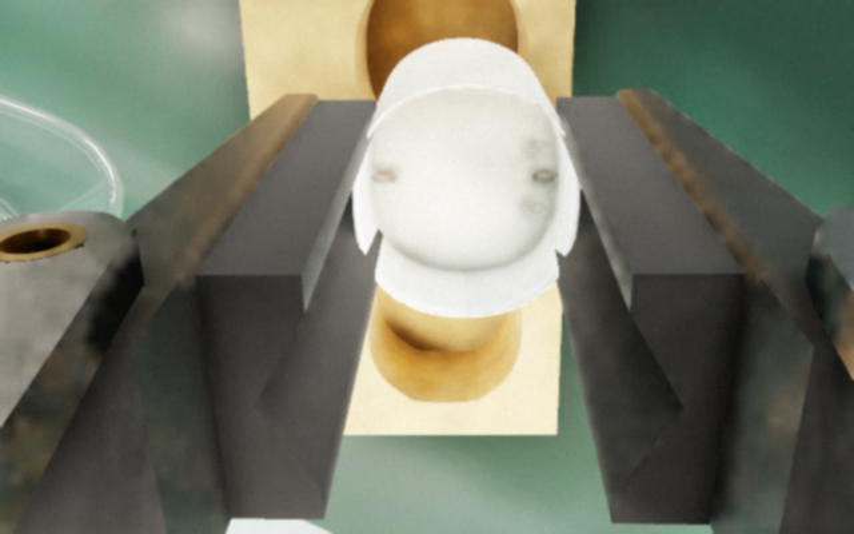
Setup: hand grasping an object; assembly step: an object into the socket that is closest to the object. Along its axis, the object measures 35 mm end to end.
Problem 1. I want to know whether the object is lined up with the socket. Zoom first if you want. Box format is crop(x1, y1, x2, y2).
crop(300, 0, 740, 440)
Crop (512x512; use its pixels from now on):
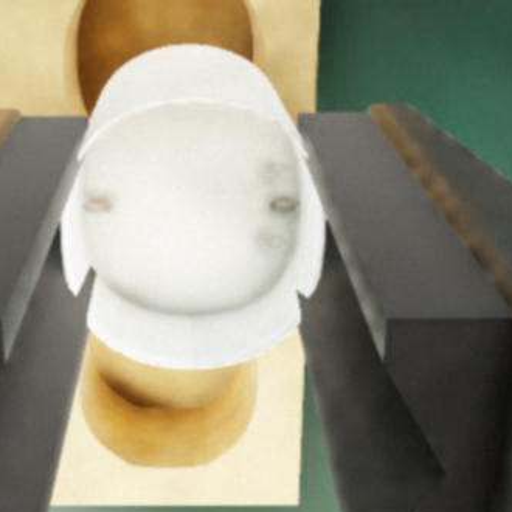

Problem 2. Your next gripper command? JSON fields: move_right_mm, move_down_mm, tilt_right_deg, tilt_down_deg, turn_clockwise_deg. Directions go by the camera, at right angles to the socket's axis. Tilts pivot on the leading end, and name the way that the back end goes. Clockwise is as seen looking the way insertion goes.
{"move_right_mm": -3.3, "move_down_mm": -9.0, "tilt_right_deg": 0, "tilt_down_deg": -3, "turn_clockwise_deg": 0}
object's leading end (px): (187, 155)
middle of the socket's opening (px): (164, 81)
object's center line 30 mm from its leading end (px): (191, 228)
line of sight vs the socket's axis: 8°
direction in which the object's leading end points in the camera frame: [0.02, -0.41, 0.91]

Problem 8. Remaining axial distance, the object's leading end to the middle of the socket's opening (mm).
Hard to tell from nearly end-on: about 0 to 11 mm. A side view would settle it.
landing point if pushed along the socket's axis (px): (186, 145)
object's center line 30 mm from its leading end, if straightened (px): (192, 215)
